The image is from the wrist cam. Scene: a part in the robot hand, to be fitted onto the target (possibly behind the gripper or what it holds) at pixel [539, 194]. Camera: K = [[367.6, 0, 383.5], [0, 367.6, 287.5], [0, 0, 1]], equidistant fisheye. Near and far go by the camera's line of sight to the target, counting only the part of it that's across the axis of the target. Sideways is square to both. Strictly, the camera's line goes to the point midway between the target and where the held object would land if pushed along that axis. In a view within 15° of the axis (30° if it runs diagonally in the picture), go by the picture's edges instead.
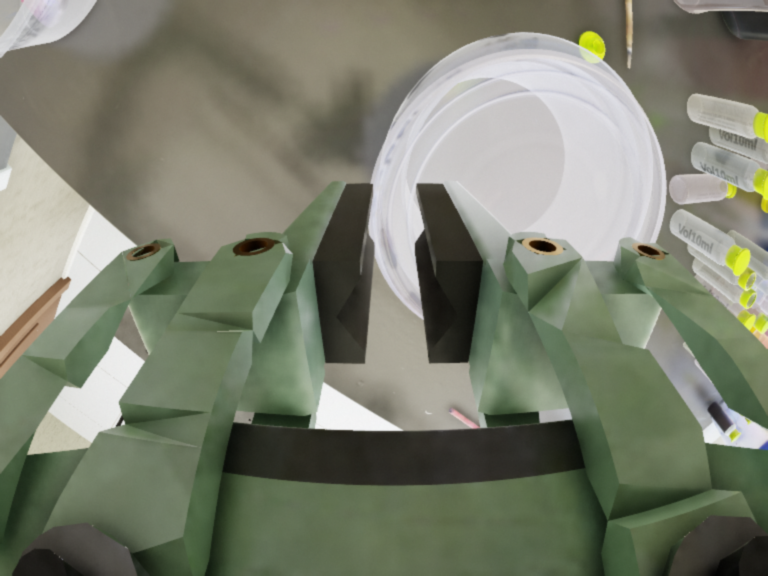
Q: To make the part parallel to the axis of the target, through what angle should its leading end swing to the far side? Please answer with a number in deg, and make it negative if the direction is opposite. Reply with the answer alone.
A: -1
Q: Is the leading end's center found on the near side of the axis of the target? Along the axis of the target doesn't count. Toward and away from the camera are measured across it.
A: Yes
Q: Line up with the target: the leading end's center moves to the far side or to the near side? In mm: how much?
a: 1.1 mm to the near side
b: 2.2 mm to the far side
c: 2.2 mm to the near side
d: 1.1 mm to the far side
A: b
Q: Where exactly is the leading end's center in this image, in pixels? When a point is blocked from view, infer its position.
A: [533, 218]
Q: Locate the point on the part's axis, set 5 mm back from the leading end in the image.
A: [538, 225]
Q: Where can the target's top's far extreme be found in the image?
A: [623, 263]
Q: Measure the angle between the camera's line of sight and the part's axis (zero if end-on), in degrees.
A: 33
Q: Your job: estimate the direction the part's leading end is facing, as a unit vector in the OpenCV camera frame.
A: [0.00, -0.58, 0.82]
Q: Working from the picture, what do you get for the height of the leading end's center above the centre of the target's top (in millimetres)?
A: 8.4
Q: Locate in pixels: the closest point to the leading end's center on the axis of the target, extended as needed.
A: [551, 202]
